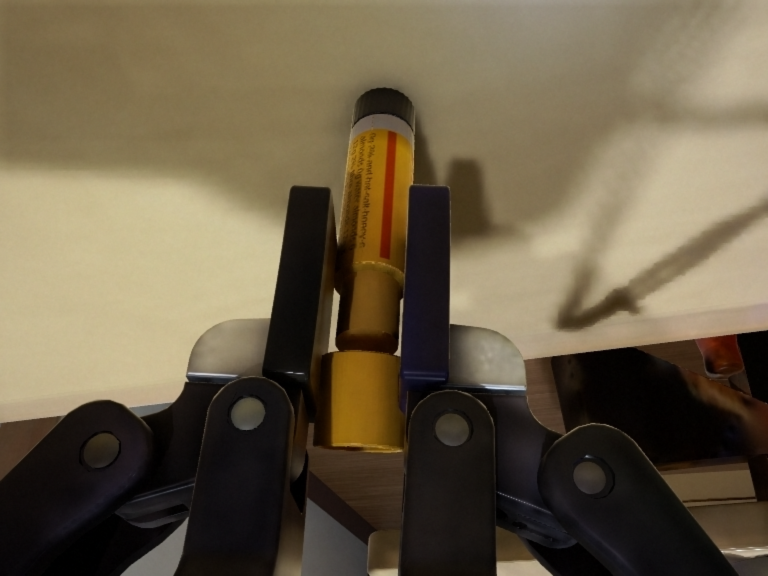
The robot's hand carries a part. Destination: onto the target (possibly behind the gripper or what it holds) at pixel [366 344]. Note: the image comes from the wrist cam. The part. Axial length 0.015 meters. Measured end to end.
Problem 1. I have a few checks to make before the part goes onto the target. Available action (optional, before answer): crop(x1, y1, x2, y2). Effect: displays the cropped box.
crop(240, 310, 460, 530)
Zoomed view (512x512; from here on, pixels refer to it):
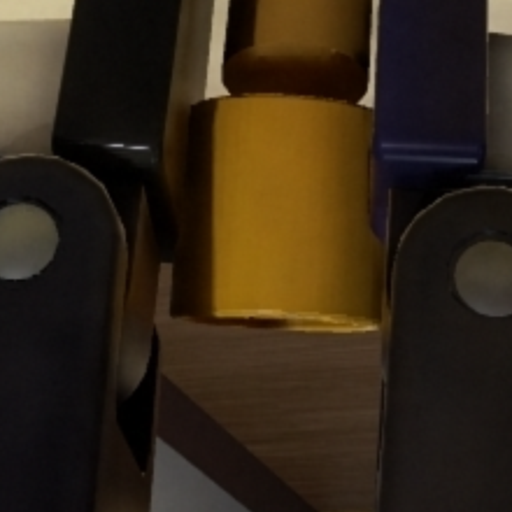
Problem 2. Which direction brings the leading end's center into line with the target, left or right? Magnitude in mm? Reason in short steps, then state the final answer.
Leading end at (287, 113), target at (295, 81)
Gap along the axis ≈ 4.9 mm
Pushed straight on, it lands at (291, 57)
Its miss has a component of 5.1 px left
Scale that way ≈ 12.94 px/mm
Offset = 5.1 / 12.94 = 0.4 mm
=> 0.4 mm right
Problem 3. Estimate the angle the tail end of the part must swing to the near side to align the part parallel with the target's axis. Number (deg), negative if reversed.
+19
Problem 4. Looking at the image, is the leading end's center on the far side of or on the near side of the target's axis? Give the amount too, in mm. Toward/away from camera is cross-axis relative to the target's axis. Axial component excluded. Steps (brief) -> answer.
Leading end at (287, 113), target at (295, 81)
Gap along the axis ≈ 4.9 mm
Pushed straight on, it lands at (291, 57)
Its miss has a component of 23.1 px to the near side
Scale that way ≈ 6.7 px/mm
Offset = 23.1 / 6.7 = 3.4 mm
=> 3.4 mm to the near side
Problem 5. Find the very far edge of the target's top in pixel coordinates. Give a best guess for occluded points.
(292, 117)
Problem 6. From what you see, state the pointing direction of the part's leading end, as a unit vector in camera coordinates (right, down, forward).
[0.04, -0.96, 0.29]
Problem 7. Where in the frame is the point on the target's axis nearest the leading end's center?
(291, 136)
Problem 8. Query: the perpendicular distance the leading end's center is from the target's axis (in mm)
3.5
